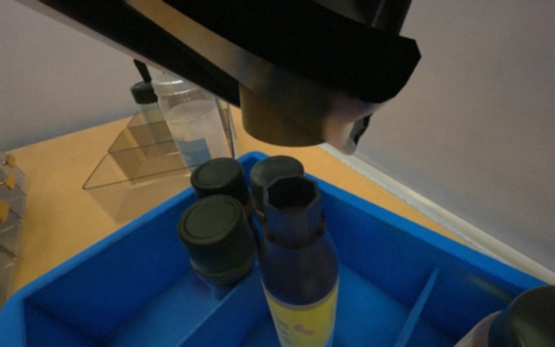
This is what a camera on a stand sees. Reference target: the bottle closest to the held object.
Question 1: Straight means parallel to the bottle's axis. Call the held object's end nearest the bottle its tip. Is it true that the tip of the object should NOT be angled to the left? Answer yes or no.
yes
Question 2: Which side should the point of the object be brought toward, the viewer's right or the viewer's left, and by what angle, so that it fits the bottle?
The viewer's right, 7°
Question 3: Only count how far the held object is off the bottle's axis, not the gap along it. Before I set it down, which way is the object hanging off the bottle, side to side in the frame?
Right
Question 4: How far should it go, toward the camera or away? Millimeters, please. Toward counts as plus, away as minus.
-1.4 mm
